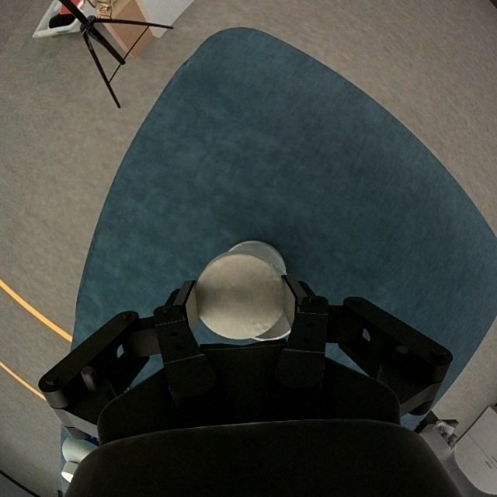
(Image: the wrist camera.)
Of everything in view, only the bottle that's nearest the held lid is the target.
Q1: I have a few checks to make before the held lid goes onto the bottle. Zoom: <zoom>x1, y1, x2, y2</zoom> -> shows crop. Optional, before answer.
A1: <zoom>130, 140, 390, 400</zoom>
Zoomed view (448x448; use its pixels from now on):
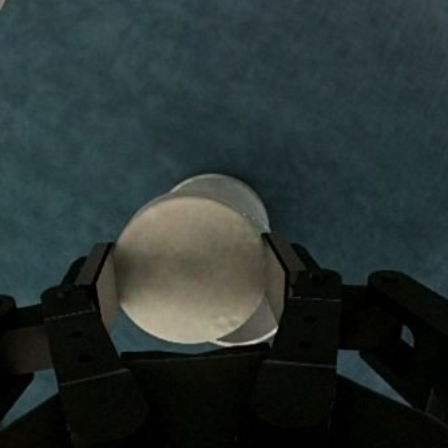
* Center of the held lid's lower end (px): [189, 258]
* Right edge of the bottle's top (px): [297, 283]
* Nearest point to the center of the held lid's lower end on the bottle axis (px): [241, 300]
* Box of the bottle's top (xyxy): [180, 242, 297, 346]
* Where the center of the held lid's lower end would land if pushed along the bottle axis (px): [188, 255]
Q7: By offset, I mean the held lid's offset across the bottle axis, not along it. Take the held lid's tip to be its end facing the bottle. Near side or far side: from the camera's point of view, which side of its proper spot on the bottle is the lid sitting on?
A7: Near side
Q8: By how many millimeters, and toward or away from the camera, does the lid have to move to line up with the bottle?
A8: 23 mm away from the camera.
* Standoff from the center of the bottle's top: 3 mm
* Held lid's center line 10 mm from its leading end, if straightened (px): [190, 268]
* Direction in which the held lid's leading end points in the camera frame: [-0.05, -0.15, 0.99]
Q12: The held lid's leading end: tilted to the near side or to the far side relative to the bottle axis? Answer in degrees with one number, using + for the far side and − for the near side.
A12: +4
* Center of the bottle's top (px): [240, 297]
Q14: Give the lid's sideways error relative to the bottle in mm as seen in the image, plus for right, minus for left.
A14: -16 mm
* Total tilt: 4°
